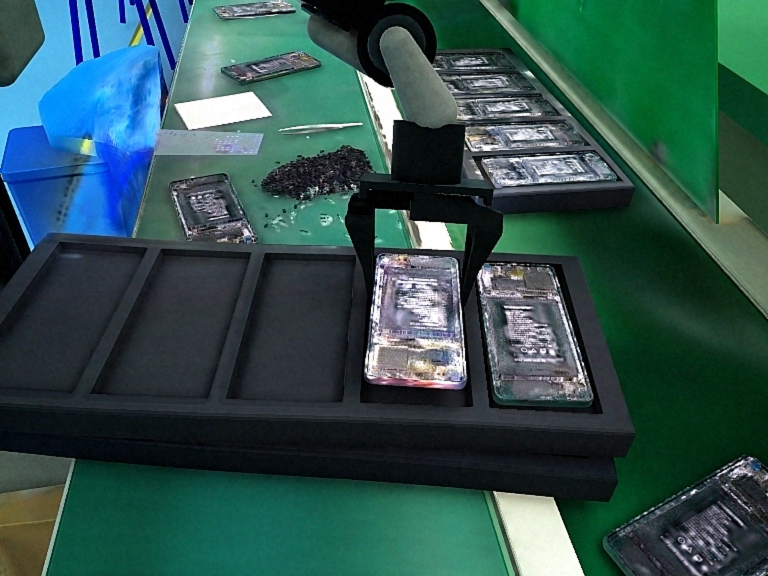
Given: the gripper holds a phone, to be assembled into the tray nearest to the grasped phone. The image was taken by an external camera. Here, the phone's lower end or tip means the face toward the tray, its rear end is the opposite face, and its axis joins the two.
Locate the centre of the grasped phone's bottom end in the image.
(416, 316)
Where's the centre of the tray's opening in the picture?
(415, 322)
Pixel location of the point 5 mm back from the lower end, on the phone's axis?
(416, 311)
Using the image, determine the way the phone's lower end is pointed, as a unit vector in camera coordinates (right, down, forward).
[-0.04, 0.81, 0.59]
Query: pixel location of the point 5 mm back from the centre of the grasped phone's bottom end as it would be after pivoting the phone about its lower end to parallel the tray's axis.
(416, 311)
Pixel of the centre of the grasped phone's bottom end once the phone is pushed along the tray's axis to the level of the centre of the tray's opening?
(415, 322)
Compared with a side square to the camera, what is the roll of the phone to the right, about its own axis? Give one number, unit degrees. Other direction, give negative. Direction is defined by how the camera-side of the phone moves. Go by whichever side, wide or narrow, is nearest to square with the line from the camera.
3
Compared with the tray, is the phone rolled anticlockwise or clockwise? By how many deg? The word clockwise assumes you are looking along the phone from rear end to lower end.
clockwise, 1 deg
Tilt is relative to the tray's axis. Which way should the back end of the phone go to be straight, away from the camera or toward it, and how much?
Toward the camera, 4 degrees.
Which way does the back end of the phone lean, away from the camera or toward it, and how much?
Away from the camera, 4 degrees.
